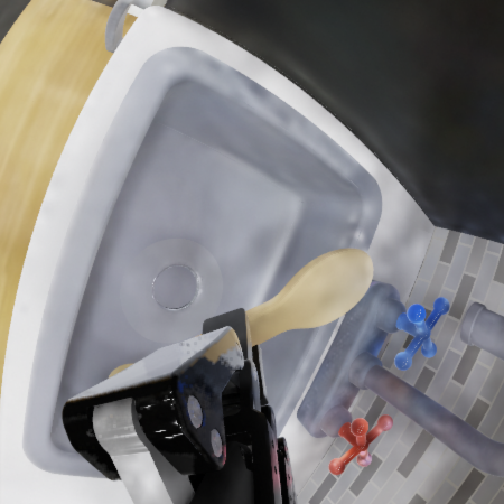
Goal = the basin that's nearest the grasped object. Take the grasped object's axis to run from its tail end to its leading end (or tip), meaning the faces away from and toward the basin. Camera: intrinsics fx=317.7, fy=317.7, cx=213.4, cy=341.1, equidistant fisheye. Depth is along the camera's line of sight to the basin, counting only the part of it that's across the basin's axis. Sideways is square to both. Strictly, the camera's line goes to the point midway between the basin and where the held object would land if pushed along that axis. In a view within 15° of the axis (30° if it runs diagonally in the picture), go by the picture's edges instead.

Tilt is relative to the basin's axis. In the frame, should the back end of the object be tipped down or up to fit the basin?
up
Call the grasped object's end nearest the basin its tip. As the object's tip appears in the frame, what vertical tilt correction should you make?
Tip tilted down
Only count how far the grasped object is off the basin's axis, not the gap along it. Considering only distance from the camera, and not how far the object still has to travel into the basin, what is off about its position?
It is too far from the camera
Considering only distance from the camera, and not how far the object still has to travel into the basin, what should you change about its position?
Move it closer to the camera
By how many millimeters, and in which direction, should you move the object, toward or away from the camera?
1.5 mm toward the camera
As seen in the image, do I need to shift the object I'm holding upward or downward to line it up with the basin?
downward
